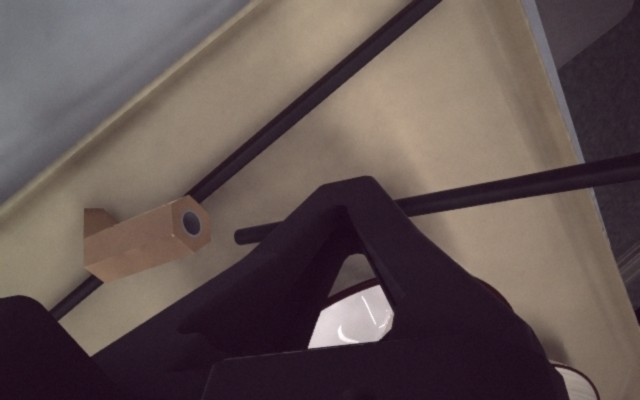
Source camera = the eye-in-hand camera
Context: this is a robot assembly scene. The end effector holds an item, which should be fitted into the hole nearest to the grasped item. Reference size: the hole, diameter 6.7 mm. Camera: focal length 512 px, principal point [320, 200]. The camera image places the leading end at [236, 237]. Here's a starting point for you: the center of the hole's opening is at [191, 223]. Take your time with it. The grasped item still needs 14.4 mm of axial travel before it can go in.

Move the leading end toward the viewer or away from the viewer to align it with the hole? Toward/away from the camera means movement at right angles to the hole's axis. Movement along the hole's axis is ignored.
Away
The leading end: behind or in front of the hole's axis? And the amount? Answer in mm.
In front, 3 mm
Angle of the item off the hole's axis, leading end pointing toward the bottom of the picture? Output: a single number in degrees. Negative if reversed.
-8
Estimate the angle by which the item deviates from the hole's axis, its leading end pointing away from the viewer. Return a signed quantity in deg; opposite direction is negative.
-8
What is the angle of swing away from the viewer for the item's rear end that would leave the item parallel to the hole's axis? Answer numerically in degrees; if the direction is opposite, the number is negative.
-8
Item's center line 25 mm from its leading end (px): [327, 221]
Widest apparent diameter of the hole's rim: 24 px
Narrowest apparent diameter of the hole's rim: 16 px
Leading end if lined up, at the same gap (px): [232, 208]
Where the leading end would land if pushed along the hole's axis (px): [195, 252]
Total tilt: 12 degrees
